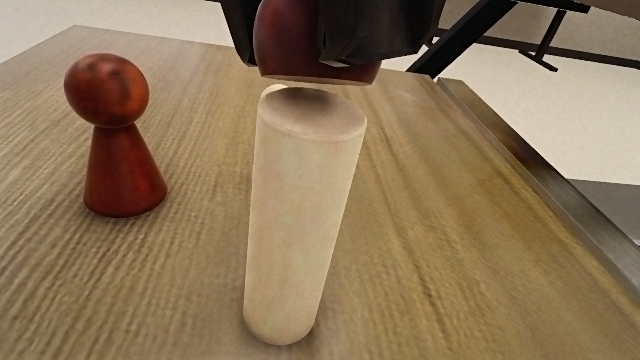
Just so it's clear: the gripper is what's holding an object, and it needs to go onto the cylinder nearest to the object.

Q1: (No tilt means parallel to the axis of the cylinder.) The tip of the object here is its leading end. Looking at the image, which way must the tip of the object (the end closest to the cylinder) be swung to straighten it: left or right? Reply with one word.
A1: left

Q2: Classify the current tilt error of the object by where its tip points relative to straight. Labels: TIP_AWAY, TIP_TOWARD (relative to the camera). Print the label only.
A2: TIP_TOWARD

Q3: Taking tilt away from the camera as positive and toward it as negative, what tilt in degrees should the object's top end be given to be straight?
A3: -23°
